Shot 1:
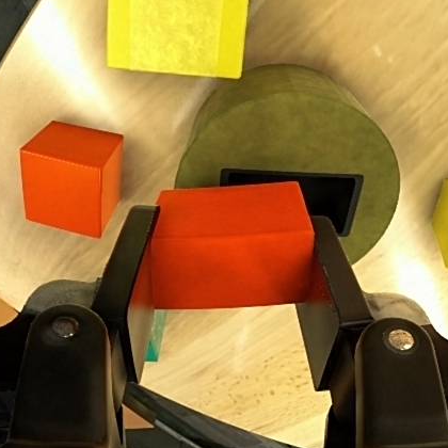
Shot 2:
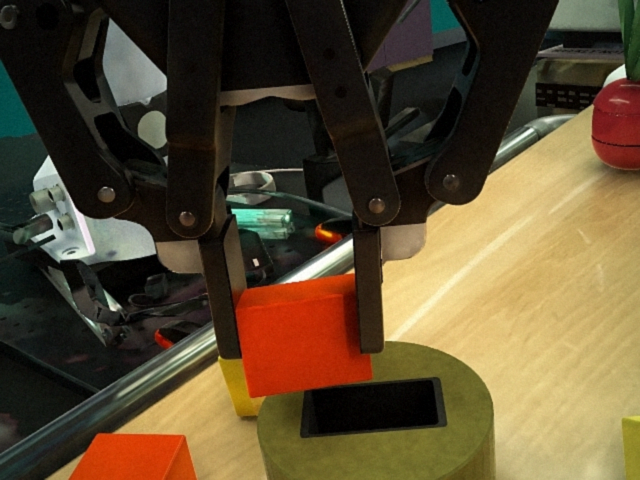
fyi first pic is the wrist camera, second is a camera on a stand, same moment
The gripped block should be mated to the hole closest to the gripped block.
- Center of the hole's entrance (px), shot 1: [289, 205]
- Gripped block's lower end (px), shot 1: [231, 214]
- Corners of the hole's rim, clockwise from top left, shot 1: [228, 172], [356, 178], [343, 233], [225, 229]
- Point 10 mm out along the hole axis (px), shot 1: [293, 224]
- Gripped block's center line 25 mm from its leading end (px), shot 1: [229, 272]
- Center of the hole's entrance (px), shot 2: [372, 406]
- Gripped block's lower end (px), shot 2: [310, 373]
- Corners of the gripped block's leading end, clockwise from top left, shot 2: [249, 366], [365, 348], [374, 380], [249, 400]
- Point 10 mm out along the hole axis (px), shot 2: [369, 379]
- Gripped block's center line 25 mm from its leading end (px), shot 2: [299, 300]
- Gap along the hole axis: 0.012 m
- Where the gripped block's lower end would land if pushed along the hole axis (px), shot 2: [315, 403]
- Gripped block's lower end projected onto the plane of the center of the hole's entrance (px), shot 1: [232, 192]

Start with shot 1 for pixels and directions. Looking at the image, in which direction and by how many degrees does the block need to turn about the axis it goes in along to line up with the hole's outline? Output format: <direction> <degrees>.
clockwise 8

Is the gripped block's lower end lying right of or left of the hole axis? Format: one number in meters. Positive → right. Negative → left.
-0.017

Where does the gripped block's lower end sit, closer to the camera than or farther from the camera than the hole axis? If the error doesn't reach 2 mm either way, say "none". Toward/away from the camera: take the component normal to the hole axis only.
Closer

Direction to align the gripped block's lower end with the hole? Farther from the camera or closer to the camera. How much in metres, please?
Farther, 0.006 m

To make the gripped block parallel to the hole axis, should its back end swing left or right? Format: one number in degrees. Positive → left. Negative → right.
1

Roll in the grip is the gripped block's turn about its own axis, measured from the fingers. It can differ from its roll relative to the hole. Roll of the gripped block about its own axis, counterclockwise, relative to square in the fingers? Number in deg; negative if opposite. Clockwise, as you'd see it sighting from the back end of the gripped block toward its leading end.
9

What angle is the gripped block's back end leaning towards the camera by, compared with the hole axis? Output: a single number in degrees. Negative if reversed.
3

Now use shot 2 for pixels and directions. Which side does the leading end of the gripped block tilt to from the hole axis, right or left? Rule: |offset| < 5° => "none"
none
